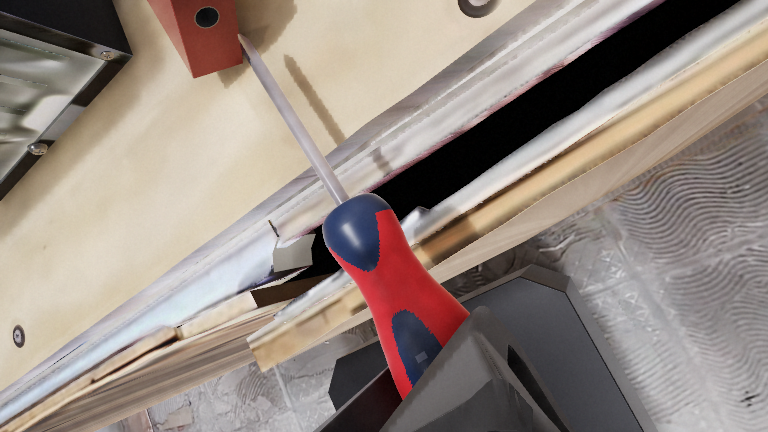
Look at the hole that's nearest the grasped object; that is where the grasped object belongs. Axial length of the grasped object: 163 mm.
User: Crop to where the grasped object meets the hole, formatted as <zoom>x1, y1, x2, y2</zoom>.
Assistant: <zoom>170, 0, 290, 120</zoom>
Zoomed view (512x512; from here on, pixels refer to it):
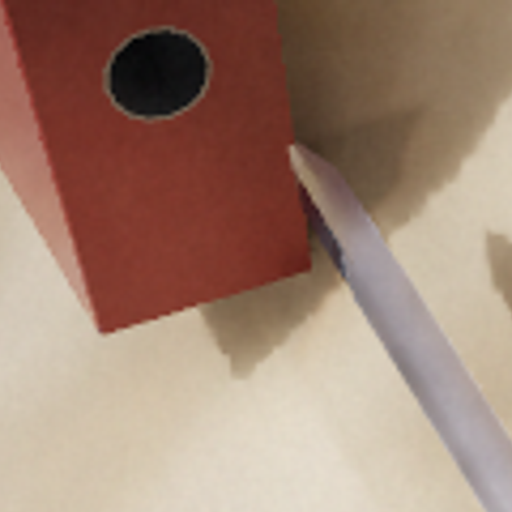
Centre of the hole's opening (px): (158, 75)
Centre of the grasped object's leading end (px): (293, 147)
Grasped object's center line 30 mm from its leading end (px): (469, 428)
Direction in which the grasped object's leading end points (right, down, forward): [-0.53, -0.81, 0.25]
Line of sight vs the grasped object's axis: 47°
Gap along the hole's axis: 0.0089 m
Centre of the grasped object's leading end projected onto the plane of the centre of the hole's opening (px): (243, 70)
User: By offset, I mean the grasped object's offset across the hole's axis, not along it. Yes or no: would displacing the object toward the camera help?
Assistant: Yes
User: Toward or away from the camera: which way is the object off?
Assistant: Away from the camera
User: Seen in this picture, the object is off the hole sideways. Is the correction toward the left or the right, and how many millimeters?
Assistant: Toward the left, 5.8 mm
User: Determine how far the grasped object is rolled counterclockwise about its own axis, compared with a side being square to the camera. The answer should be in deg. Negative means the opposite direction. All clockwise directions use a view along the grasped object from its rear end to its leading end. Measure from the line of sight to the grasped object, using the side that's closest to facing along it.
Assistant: -22
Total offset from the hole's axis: 0.0069 m
